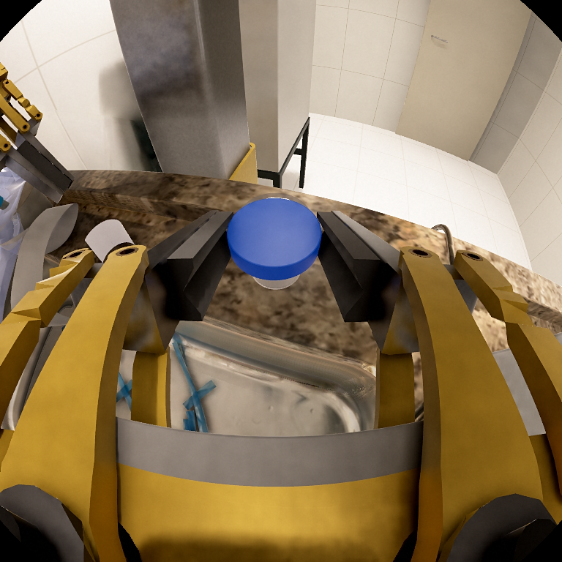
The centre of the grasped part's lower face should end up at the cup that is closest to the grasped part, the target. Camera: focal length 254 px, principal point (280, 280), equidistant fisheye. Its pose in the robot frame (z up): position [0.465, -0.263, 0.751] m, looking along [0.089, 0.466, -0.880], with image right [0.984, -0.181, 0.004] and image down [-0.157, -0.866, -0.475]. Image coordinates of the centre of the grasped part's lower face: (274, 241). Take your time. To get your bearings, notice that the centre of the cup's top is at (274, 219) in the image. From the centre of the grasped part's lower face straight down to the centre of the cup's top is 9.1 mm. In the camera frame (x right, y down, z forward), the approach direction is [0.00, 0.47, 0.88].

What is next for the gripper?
Swing the grasped part's tail end 3 deg closer to the camera, pivoting on its bottom. Shift the grasped part 24 mm farther from the camera. Then push it straight on.
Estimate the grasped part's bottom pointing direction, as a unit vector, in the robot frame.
[-0.02, -0.05, -1.00]
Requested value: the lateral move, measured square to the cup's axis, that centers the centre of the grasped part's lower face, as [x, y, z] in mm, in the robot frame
[4.0, 23.3, 0.0]
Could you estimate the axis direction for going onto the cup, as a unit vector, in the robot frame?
[0.00, 0.00, -1.00]
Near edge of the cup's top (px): (275, 246)
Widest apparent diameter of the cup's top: 66 px
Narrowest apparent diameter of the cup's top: 48 px
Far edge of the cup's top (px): (274, 196)
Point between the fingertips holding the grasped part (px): (274, 229)
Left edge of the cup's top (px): (241, 220)
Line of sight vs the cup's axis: 42 deg
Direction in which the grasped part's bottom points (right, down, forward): [-0.02, 0.52, 0.85]
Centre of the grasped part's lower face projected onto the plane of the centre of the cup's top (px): (274, 252)
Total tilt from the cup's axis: 3 deg
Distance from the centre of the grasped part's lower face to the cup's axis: 24 mm
